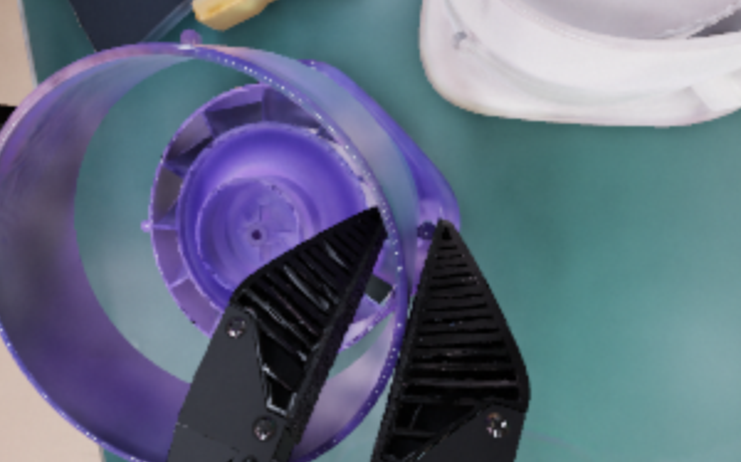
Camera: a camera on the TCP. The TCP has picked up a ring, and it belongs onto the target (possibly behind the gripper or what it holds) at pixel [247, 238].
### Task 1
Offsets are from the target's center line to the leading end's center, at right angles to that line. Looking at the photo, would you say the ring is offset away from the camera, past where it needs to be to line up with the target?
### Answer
No
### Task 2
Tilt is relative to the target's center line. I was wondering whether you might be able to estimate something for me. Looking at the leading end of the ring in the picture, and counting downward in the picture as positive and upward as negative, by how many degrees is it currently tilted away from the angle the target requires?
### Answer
-8°
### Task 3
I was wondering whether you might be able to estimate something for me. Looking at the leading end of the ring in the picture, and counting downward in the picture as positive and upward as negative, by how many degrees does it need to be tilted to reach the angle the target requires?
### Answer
+8°
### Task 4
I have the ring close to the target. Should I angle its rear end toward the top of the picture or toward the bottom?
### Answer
Top
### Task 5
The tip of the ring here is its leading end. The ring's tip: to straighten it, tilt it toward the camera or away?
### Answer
Toward, by 7°.
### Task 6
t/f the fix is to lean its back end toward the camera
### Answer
false
